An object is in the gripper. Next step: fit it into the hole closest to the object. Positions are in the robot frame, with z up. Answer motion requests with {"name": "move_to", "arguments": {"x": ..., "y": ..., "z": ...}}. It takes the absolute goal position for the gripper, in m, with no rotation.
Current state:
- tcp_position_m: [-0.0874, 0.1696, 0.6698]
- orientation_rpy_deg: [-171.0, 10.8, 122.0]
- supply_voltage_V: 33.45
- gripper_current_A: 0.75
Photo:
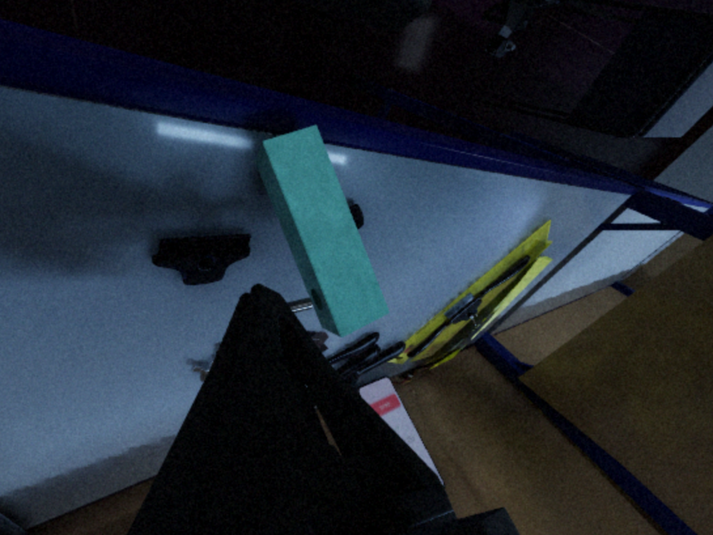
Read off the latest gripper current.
0.75 A
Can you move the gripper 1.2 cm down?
{"name": "move_to", "arguments": {"x": -0.0874, "y": 0.1696, "z": 0.6578}}
